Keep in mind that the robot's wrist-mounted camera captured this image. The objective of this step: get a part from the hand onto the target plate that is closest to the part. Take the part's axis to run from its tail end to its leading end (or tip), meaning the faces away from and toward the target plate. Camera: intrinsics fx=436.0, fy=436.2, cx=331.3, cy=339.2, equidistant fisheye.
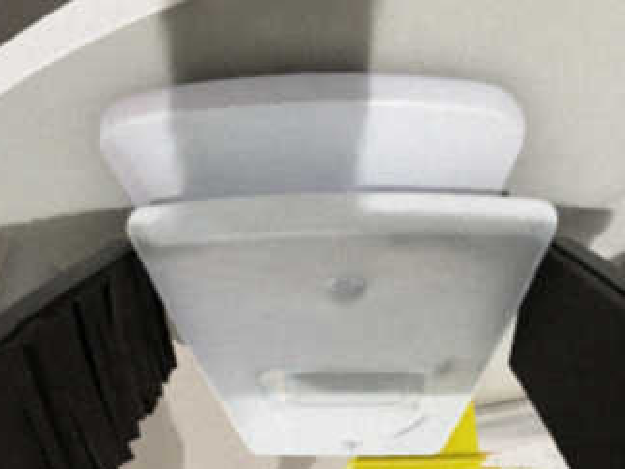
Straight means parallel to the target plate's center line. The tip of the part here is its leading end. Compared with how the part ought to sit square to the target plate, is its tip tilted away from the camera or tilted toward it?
Away from the camera
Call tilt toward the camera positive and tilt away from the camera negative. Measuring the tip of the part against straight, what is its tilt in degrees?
-13°
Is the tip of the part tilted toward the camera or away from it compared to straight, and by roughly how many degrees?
Away from the camera, 13°
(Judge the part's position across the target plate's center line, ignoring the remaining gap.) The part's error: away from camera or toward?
Away from the camera.
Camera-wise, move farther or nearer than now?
Nearer
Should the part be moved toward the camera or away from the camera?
toward the camera
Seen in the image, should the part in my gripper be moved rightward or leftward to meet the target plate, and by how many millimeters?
Leftward, 6.1 mm
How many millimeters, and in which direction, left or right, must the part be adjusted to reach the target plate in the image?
6.1 mm, left
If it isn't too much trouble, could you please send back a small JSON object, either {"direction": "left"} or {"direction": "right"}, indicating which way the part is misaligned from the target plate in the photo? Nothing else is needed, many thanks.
{"direction": "right"}
